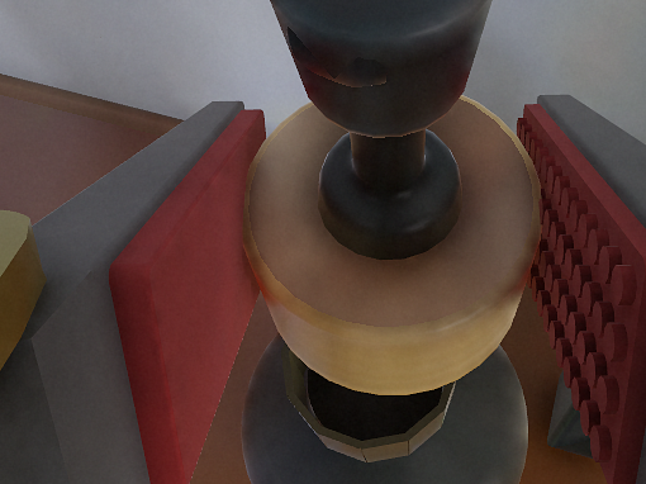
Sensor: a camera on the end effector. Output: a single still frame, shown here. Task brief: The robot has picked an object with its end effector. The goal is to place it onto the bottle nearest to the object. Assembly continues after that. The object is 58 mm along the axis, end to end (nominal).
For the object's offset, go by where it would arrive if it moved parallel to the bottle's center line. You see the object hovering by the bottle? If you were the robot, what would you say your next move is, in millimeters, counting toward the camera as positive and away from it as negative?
+5.2 mm
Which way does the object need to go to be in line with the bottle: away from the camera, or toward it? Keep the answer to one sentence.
It needs to go toward the camera.
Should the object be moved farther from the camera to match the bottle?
No
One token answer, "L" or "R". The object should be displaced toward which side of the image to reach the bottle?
L
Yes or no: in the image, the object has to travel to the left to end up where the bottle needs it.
Yes
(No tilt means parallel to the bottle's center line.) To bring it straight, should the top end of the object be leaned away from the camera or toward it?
Lean it 5.3 degrees toward the camera.
